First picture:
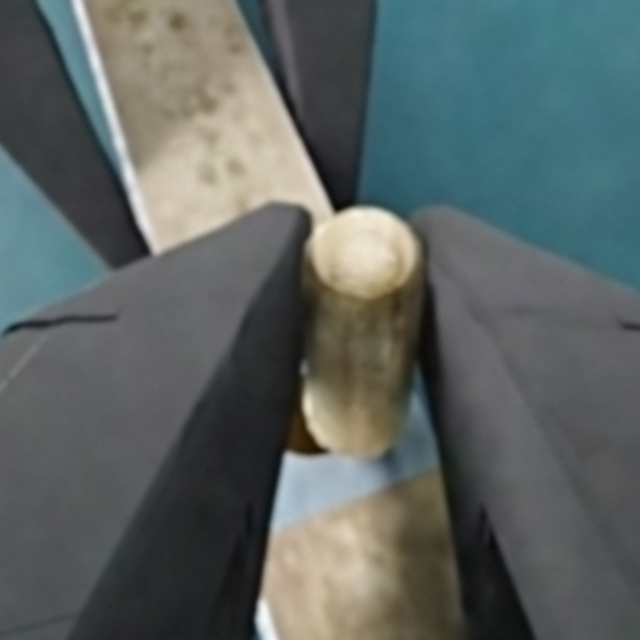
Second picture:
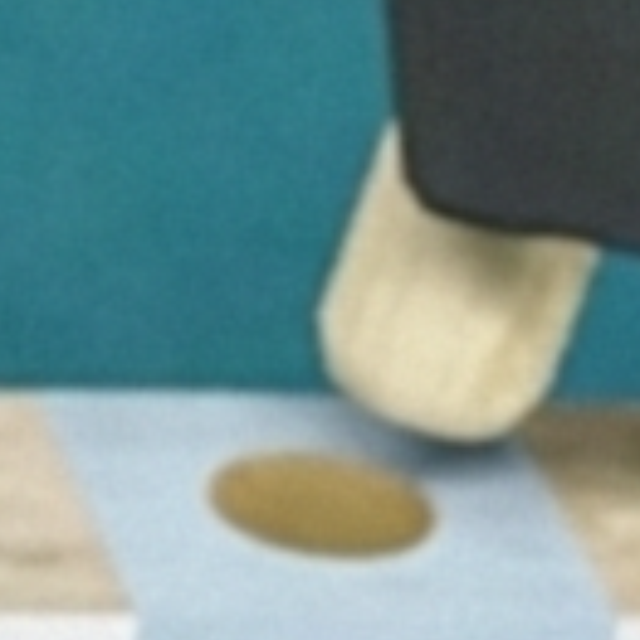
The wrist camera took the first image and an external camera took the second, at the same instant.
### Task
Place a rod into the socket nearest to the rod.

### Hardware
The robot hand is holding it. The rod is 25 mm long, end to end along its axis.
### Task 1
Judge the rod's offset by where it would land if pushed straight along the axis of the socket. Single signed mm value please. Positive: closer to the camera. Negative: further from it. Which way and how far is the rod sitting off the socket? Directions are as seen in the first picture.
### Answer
3.2
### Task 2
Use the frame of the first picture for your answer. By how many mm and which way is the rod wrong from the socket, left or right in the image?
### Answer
3.4 mm right
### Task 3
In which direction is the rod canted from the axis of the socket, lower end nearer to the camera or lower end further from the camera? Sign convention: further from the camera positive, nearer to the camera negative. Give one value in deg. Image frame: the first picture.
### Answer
+12
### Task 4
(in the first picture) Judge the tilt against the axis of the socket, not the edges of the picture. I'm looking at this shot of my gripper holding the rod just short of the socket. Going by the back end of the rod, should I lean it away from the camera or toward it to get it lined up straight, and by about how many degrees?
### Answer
Away from the camera, 12°
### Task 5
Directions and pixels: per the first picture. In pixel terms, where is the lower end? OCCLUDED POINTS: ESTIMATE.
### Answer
(358,416)
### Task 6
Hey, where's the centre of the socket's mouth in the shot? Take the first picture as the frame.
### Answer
(314,413)
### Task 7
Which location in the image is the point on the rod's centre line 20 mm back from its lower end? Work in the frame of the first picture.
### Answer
(363,289)
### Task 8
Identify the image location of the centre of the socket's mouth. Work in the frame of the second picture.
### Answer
(321,506)
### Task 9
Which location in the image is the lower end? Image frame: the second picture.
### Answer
(417,393)
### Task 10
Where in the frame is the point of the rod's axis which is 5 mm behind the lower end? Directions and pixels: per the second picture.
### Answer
(465,264)
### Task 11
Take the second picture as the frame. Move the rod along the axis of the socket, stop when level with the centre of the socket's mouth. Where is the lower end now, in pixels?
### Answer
(406,467)
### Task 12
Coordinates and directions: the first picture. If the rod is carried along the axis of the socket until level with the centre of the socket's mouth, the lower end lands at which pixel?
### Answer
(362,438)
